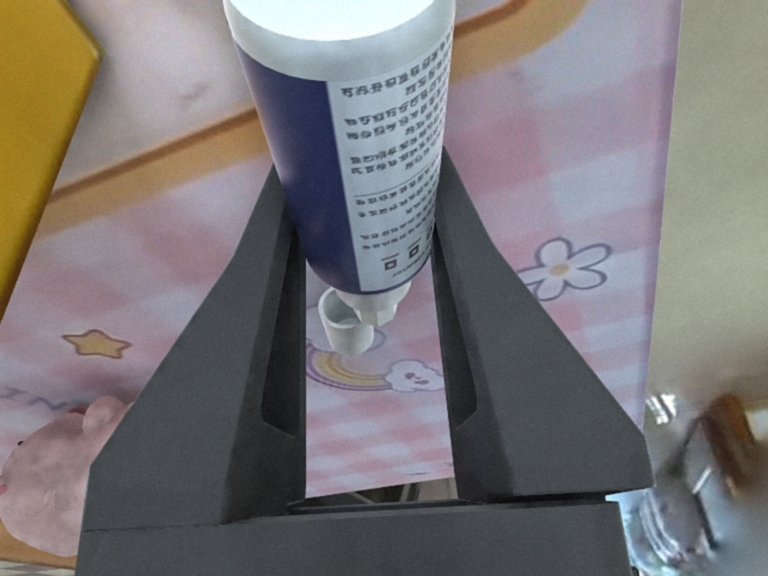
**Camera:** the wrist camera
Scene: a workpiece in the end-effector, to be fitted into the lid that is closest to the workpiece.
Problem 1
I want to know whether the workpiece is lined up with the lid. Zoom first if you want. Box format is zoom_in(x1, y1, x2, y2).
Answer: zoom_in(280, 190, 490, 400)
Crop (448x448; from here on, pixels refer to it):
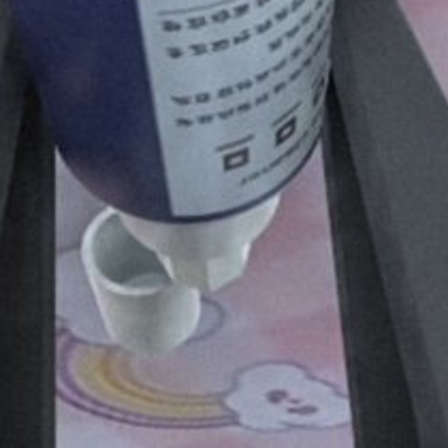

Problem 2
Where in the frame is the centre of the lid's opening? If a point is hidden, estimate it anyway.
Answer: (139,245)

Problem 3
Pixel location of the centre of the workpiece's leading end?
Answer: (204,248)

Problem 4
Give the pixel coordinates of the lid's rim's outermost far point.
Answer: (133,205)

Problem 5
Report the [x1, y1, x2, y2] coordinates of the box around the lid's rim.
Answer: [91, 205, 187, 287]

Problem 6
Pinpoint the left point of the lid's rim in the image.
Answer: (90,252)

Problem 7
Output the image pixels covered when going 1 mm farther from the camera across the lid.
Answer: 5.3

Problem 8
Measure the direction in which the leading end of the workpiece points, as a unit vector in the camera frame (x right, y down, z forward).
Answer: [0.03, 0.43, 0.90]

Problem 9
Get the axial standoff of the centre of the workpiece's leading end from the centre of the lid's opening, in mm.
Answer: 10.7 mm

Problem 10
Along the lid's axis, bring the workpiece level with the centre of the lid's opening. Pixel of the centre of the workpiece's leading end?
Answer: (208,284)

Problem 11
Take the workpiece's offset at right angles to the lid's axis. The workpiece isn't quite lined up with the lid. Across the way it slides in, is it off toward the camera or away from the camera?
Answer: toward

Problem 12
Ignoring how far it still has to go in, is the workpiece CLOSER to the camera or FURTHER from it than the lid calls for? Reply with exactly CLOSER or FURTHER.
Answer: CLOSER

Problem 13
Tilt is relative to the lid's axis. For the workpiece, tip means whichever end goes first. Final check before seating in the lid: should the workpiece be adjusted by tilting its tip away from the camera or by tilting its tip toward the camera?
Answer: It should be adjusted by tilting its tip 8° toward the camera.

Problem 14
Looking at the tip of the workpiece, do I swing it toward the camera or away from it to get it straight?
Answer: Toward
